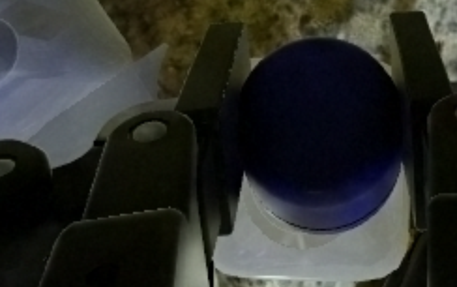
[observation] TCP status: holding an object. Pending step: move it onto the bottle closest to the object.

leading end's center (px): [323, 148]
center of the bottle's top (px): [302, 180]
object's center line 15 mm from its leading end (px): [317, 119]
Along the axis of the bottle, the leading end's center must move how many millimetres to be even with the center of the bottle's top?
Unclear when looking along the axis: probably 4 to 19 mm. A look from the side would help.
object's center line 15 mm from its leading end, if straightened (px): [324, 155]
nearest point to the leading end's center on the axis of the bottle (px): [301, 189]
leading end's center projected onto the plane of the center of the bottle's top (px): [322, 144]
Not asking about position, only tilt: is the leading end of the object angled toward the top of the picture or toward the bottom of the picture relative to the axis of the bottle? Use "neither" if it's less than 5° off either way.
down
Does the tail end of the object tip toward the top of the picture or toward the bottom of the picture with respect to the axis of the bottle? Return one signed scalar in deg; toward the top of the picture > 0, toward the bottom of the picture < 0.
23
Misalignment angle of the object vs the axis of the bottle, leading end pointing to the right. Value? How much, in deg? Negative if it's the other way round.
4
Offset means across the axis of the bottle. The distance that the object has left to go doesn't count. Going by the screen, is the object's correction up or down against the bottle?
The correction is down on the screen.
